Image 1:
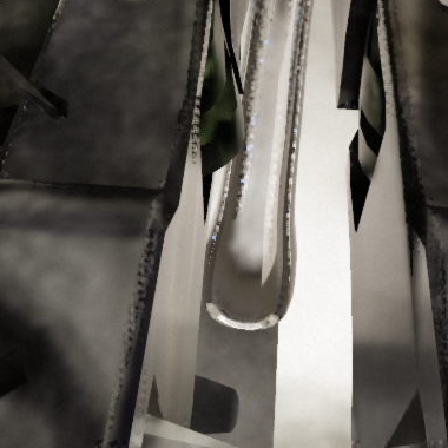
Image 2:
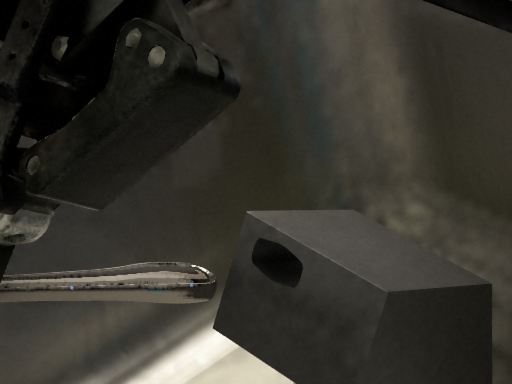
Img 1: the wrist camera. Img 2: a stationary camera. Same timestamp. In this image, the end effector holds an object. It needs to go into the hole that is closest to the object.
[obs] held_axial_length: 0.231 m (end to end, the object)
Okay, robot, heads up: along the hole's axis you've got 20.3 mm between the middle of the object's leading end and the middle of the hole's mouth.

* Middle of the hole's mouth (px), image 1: (187, 402)
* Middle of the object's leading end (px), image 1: (242, 316)
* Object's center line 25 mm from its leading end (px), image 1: (250, 248)
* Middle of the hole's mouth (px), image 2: (276, 262)
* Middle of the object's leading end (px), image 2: (207, 280)
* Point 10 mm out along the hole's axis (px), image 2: (257, 263)
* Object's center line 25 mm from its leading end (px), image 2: (155, 282)
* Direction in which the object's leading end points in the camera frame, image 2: [0.68, 0.02, 0.73]
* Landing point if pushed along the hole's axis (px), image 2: (248, 278)
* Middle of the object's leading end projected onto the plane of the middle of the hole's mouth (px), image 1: (235, 364)
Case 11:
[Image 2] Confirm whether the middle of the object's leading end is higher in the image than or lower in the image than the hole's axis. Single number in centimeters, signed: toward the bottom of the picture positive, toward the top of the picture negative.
0.5
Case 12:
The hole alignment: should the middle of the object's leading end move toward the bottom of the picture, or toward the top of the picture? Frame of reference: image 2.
Up
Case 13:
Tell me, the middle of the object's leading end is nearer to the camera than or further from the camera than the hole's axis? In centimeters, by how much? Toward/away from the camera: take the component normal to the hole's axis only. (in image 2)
1.4 cm further
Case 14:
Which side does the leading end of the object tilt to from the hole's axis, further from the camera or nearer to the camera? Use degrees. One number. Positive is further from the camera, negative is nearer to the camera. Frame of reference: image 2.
1
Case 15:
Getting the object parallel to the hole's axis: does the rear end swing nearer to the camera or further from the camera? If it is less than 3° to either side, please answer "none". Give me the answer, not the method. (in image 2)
none
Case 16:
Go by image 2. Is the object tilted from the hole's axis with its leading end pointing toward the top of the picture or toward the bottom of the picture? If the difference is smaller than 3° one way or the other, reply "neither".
neither
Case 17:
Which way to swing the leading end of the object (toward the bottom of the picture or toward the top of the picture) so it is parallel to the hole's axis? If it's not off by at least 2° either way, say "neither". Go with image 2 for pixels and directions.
neither
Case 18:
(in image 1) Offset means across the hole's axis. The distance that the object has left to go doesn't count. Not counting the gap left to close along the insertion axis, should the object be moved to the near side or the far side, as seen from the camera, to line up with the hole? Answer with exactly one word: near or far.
near
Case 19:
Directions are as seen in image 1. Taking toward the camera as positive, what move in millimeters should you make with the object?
10 mm
